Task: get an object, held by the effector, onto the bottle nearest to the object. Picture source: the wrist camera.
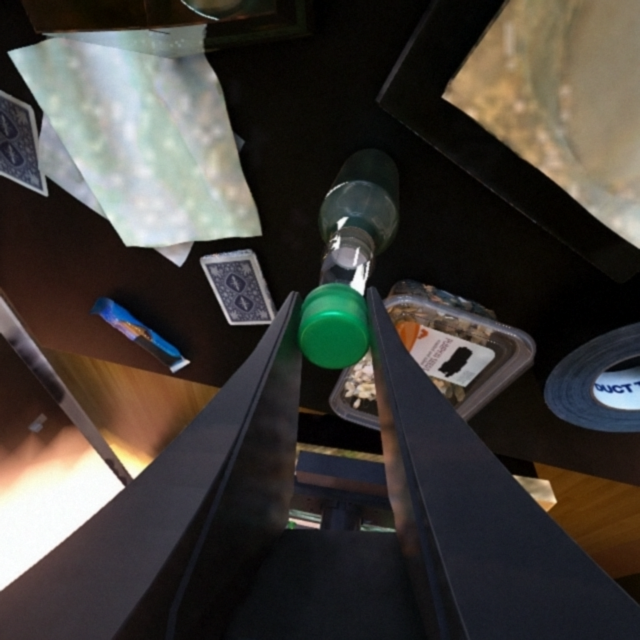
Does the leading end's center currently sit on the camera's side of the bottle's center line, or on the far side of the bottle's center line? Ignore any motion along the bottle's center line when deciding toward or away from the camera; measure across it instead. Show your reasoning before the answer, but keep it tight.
Leading end at (334, 312), bottle at (342, 282)
Gap along the axis ≈ 17.8 mm
Pushed straight on, it lands at (341, 287)
Its miss has a component of 4.6 px away from the camera
Scale that way ≈ 1.96 px/mm
Offset = 4.6 / 1.96 = 2.3 mm
=> Far side
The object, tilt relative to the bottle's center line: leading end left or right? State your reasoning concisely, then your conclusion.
Leading end at (334, 312)
10 mm back along its center line: (334, 327)
If it were straight, that would be at (330, 328)
The difference has a component of 3.0 px right
At about 2.76 px/mm, that's 3.0 / 2.76 = 1.1 mm
Its back end leans asin(1.1 / 10) = 6° that way, so its leading end points left
=> Left
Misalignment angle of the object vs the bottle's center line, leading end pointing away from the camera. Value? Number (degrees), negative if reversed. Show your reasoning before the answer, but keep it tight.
Leading end at (334, 312)
10 mm back along its center line: (334, 327)
If it were straight, that would be at (330, 328)
The difference has a component of 2.4 px towards the camera
At about 2.06 px/mm, that's 2.4 / 2.06 = 1.2 mm
Its back end leans asin(1.2 / 10) = 7° that way, so its leading end points away from the camera
=> 7
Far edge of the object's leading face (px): (328, 337)
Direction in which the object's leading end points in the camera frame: [0.07, -0.56, 0.83]
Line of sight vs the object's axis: 33°
